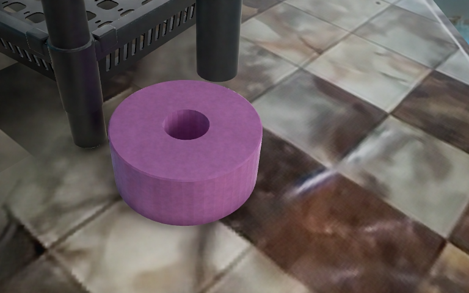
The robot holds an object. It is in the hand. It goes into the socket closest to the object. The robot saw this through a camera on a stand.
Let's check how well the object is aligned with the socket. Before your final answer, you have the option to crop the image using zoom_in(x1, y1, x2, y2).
zoom_in(110, 0, 370, 260)
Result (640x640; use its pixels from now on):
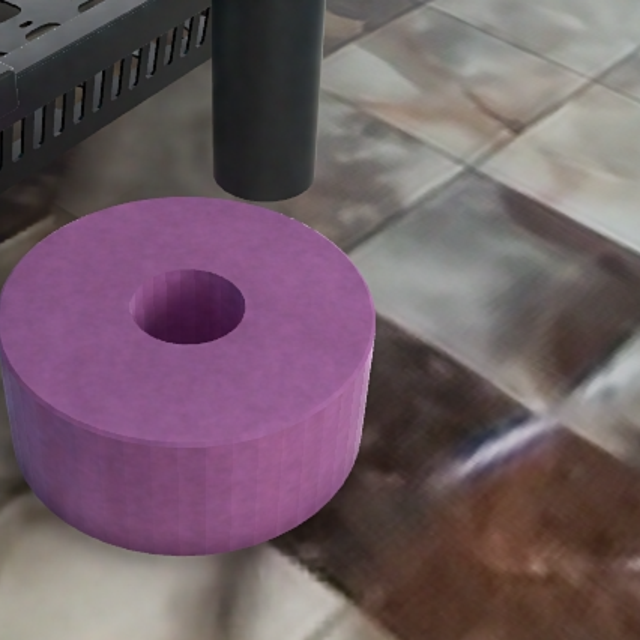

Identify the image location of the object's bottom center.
(264, 172)

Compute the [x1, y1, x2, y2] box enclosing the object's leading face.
[212, 144, 315, 202]

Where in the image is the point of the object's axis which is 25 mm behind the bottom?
(267, 38)

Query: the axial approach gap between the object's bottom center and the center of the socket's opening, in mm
33.6 mm

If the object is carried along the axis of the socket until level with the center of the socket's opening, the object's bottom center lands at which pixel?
(257, 319)

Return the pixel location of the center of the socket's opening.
(188, 305)

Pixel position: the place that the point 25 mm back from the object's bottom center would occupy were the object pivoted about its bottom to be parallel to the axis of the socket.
(269, 39)

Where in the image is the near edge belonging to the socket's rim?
(186, 344)

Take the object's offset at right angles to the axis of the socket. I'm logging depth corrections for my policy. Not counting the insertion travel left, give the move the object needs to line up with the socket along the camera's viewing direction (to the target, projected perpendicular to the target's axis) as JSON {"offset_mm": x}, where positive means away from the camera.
{"offset_mm": 3.5}

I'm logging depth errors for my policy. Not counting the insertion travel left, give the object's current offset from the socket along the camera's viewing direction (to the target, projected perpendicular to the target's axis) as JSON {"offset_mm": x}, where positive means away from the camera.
{"offset_mm": -3.5}

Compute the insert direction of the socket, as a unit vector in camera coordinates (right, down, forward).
[-0.06, 0.72, 0.69]

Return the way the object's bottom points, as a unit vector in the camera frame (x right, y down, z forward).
[-0.05, 0.73, 0.68]
